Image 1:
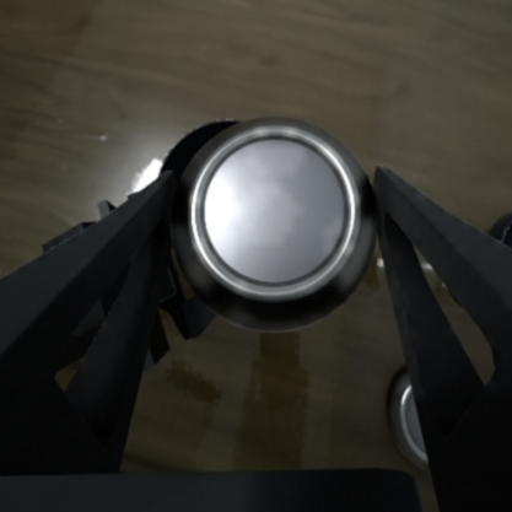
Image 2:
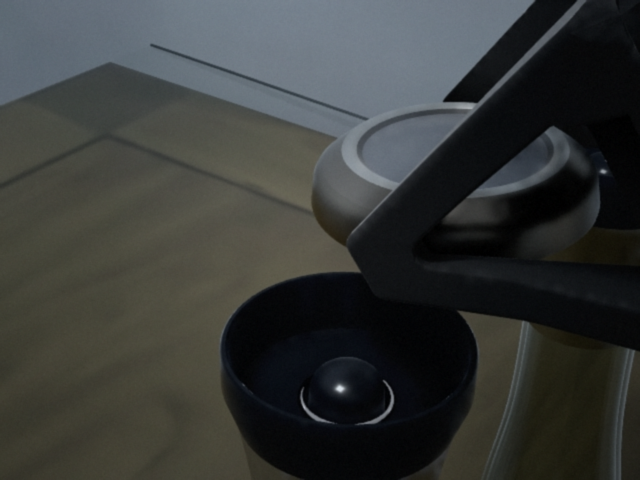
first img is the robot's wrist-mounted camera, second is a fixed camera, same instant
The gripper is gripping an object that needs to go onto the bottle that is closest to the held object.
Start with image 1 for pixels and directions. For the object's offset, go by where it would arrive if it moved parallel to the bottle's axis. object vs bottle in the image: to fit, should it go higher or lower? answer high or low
high
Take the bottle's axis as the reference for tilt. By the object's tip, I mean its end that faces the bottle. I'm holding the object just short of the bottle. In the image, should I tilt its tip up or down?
Up
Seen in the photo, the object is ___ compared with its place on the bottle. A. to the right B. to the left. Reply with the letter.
A
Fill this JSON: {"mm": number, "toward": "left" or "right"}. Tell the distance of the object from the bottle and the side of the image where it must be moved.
{"mm": 21.5, "toward": "left"}
